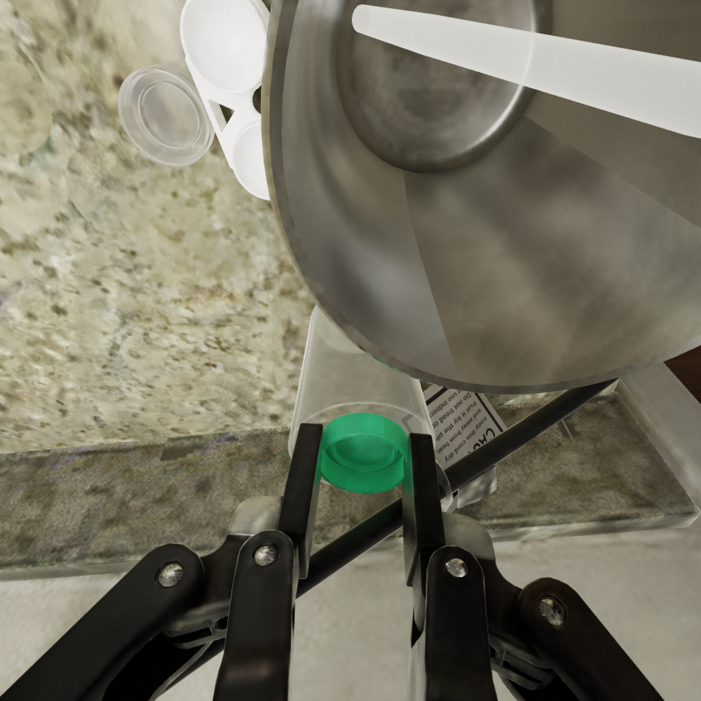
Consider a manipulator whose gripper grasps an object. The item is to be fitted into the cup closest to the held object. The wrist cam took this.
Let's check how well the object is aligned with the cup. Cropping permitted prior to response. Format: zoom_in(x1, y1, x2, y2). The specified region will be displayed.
zoom_in(260, 290, 510, 540)
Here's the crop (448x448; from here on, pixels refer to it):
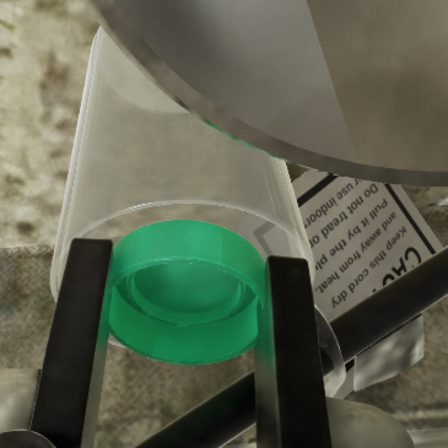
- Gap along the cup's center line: 4.6 mm
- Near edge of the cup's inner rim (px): (177, 204)
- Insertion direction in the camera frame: [-0.02, -0.67, 0.75]
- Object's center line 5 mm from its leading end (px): (185, 295)
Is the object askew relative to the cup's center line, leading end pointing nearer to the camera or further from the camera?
Further
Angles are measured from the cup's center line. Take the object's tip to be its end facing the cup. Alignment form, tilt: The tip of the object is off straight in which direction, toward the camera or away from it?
The tip is off straight by 5° away from the camera.
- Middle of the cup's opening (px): (182, 286)
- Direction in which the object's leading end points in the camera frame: [0.07, -0.60, 0.79]
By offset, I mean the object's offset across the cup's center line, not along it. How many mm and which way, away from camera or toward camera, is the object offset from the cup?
10.8 mm toward the camera.
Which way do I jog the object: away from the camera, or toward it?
away
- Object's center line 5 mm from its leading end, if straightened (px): (187, 297)
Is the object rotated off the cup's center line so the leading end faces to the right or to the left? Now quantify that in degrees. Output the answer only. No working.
Right, 5 degrees
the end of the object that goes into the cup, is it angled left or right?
right
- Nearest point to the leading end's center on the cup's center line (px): (183, 306)
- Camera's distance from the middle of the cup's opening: 14.7 cm
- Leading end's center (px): (186, 273)
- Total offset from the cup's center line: 10.9 mm
